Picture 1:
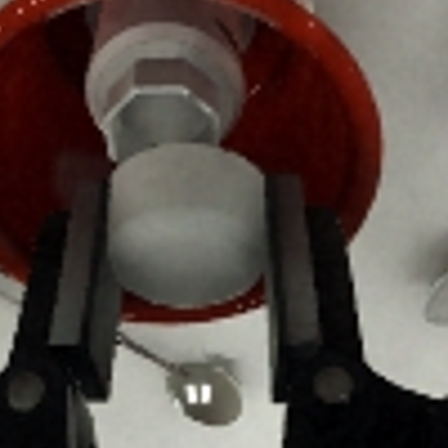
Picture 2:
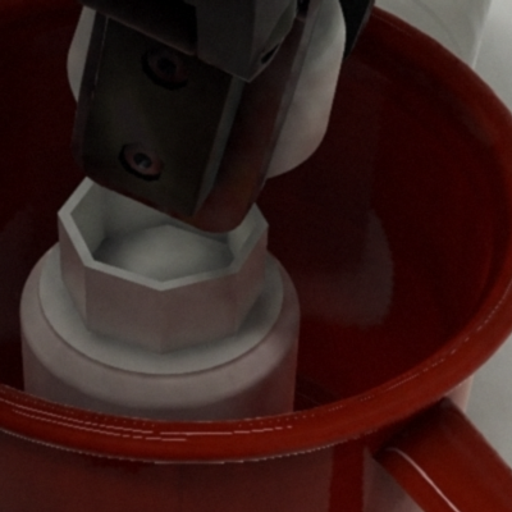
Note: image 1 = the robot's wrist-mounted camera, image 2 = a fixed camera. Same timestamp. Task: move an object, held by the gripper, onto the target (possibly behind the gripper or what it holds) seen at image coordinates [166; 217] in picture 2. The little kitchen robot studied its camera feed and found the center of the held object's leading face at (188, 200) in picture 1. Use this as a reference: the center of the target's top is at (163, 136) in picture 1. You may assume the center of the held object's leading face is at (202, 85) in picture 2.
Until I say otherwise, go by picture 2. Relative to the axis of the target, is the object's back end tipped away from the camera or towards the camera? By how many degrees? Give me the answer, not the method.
Towards, 5.6°
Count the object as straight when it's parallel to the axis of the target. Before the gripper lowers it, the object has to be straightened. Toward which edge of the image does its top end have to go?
Left
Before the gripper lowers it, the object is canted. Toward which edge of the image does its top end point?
Right
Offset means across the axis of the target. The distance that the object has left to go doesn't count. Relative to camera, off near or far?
Far
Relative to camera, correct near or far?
Near
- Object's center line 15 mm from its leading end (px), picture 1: (186, 264)
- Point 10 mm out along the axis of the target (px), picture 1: (161, 164)
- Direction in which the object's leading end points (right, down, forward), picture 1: [0.01, -0.77, 0.64]
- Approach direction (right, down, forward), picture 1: [-0.01, -0.64, 0.77]
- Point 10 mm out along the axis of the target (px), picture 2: (166, 160)
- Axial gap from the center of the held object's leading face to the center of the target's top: 19.2 mm
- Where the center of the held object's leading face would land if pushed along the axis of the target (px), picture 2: (199, 198)
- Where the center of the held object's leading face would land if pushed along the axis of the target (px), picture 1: (189, 144)
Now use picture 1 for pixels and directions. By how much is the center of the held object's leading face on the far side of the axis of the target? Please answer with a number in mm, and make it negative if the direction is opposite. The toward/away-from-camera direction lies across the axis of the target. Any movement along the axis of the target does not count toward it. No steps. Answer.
1.6
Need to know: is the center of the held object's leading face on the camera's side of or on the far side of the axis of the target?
Far side
